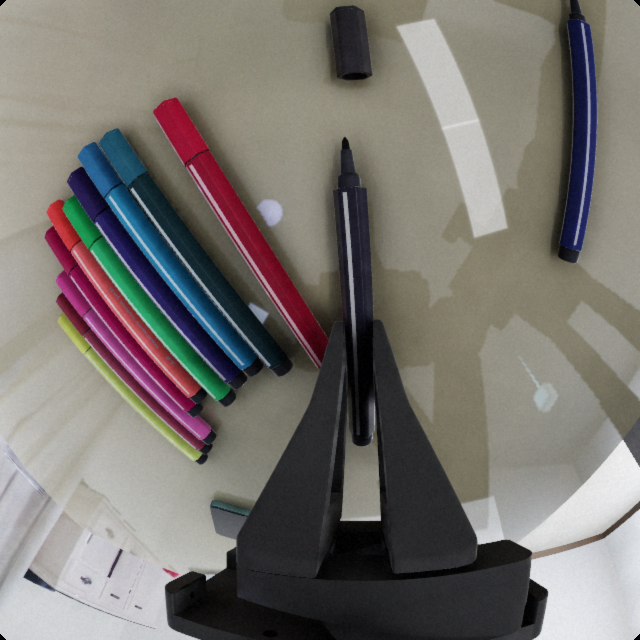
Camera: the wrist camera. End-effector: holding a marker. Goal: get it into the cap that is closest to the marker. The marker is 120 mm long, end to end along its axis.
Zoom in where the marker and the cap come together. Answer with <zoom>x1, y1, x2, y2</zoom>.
<zoom>190, 20, 410, 240</zoom>
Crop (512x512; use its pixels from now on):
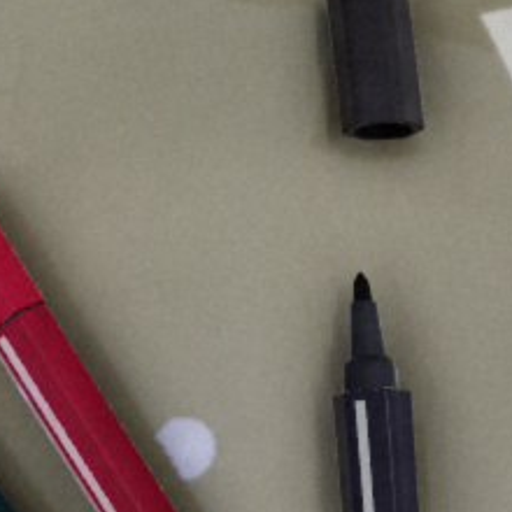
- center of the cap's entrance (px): x=383, y=131
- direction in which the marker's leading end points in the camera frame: [-0.09, -0.93, -0.34]
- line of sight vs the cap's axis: 73.2°
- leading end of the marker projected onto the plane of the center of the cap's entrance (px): x=346, y=132
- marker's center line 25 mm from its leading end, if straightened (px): x=373, y=442
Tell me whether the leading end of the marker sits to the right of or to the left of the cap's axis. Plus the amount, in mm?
left, 5.1 mm
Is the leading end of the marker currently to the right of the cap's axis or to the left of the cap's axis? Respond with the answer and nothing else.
left
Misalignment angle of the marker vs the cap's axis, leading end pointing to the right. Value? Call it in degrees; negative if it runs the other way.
-0.9
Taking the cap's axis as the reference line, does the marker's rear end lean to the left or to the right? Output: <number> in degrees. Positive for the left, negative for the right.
-0.9
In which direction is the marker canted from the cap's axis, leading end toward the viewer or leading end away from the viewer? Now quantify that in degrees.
away, 7.6°
